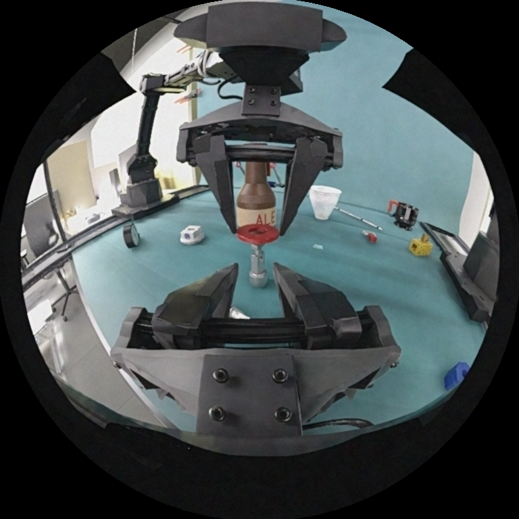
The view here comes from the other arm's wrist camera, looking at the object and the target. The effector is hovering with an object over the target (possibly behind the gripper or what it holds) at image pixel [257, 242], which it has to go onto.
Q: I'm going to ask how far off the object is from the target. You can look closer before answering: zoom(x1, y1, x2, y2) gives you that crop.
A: zoom(210, 200, 310, 300)
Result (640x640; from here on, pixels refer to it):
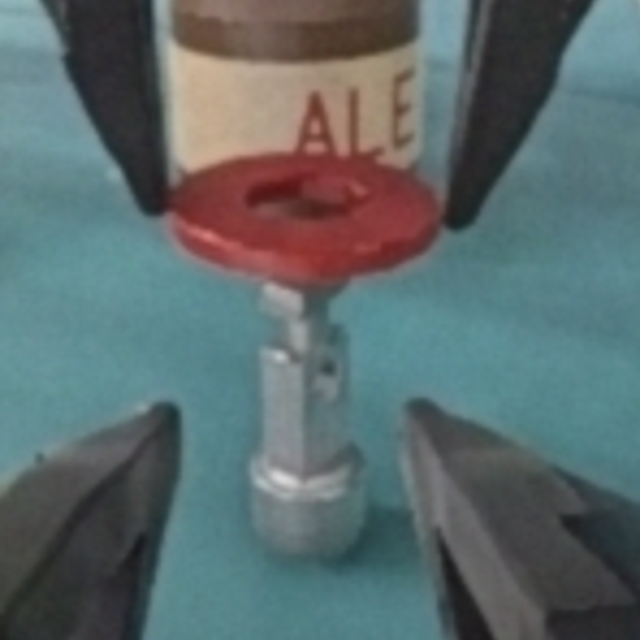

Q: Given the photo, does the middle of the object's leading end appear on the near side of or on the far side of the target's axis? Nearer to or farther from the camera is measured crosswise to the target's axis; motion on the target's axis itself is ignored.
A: near side

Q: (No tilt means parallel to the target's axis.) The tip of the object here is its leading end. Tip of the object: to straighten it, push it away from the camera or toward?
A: Away

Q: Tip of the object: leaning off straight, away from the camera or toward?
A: Toward

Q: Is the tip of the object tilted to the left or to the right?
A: The tip is tilted to the left.

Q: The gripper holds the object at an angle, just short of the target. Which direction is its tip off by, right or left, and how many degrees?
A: Left, 2 degrees

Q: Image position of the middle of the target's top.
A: (304, 274)

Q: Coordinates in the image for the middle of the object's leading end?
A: (304, 223)

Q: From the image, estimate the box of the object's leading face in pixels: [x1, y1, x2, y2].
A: [168, 176, 438, 282]

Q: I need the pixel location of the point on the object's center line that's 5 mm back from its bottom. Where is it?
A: (304, 194)

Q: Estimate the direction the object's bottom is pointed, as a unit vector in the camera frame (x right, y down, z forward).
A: [-0.02, 0.86, 0.51]

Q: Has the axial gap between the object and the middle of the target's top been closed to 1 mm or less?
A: no

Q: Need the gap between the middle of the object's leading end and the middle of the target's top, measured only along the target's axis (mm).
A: 12.3 mm

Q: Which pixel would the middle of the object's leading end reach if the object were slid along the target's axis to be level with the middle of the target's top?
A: (305, 291)

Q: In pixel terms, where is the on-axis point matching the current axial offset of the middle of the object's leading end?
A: (303, 208)
